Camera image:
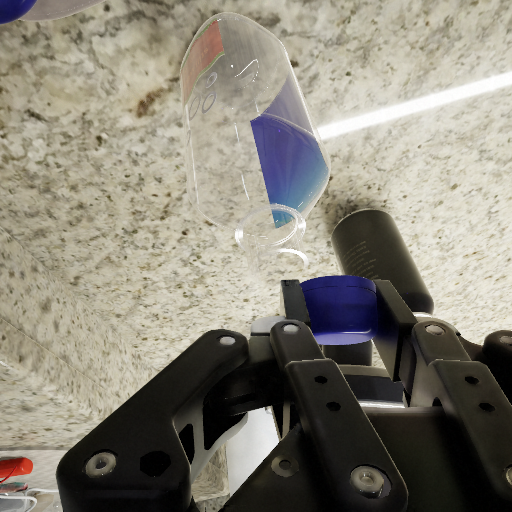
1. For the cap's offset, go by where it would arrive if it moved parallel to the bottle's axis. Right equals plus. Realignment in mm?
-19 mm

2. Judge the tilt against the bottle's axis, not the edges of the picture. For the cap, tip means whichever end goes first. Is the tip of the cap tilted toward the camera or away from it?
toward

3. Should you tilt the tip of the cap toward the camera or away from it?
away

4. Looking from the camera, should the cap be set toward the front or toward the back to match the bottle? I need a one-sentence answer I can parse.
It should be set toward the back.

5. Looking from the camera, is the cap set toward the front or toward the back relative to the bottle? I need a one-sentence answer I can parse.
It is set toward the front.

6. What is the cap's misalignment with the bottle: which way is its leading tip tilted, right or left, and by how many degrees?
Right, 12 degrees

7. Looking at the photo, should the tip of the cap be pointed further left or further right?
It should be pointed further left.

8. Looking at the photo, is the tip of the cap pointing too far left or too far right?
It's pointing too far right.
